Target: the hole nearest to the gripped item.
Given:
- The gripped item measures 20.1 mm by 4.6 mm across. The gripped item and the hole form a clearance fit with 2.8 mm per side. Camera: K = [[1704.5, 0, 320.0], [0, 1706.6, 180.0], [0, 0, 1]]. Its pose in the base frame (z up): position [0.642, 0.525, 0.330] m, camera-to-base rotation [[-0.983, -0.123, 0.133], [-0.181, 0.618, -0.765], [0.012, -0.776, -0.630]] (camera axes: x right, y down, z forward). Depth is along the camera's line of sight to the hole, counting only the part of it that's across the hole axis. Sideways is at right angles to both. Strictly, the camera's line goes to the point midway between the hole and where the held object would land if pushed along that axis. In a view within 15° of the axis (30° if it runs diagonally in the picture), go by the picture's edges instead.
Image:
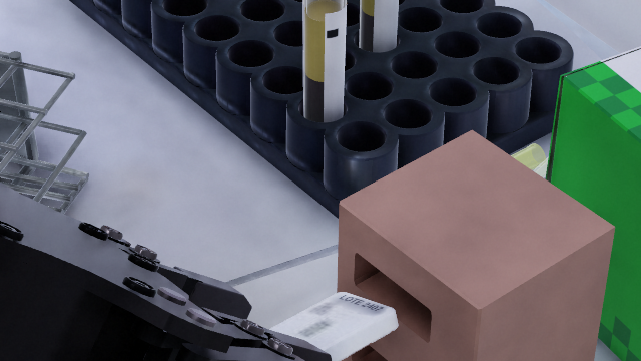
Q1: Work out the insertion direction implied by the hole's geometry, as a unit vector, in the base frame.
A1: [-0.63, -0.77, 0.00]
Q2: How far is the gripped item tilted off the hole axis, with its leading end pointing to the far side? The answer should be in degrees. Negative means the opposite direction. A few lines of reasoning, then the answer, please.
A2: If it were straight, the gripped item would be seen about 60° from end-on
It's seen about 58° from end-on
Its back end leans 60 - 58 = 2° to the near side, so its leading end points to the far side
=> 2
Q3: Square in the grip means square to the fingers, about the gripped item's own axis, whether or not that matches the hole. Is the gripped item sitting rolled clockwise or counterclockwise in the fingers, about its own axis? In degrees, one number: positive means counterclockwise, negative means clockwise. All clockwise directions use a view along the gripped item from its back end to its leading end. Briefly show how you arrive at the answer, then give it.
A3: Across its leading end, its midline runs from (368, 298) to (372, 316)
Square in the fingers, that would run from (370, 299) to (371, 316)
So it's rolled about 15° counterclockwise
=> 15
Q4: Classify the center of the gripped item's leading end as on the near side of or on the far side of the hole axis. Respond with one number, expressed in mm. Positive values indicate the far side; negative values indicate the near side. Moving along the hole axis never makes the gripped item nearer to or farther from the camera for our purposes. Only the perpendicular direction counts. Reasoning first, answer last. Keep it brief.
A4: Leading end at (370, 307), hole at (391, 297)
Gap along the axis ≈ 5.8 mm
Pushed straight in, it lands at (390, 296)
Its miss has a component of 0.6 px to the far side
Scale that way ≈ 2.27 px/mm
Offset = 0.6 / 2.27 = 0.3 mm
=> 0.3
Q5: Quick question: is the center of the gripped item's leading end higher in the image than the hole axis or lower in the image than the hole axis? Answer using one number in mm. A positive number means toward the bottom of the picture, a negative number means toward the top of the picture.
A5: -0.3
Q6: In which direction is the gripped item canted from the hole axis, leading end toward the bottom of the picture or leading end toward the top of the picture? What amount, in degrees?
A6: Down, 1 degree
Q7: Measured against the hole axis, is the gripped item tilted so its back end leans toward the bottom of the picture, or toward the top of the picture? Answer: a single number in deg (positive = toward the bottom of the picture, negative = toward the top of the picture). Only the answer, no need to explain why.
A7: -1
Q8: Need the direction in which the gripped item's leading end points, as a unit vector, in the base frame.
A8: [-0.63, -0.77, -0.04]
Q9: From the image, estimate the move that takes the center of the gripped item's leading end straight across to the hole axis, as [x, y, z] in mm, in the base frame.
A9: [-0.3, 0.3, 0.0]
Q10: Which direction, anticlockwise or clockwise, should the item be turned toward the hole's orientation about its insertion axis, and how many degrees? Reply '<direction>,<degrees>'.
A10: clockwise,22
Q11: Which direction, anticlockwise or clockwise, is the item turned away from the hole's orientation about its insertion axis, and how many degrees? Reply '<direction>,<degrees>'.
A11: anticlockwise,22
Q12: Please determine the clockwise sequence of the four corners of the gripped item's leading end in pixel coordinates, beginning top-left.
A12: (340, 289), (398, 308), (402, 327), (344, 307)
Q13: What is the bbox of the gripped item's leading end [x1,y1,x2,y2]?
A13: [340, 289, 402, 327]
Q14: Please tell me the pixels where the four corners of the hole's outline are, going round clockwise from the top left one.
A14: (354, 250), (431, 311), (429, 344), (353, 284)
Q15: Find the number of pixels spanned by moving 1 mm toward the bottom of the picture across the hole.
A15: 4.5
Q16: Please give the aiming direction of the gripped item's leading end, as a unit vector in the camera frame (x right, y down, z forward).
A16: [0.76, -0.37, 0.53]
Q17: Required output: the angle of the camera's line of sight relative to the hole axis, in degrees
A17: 59 degrees
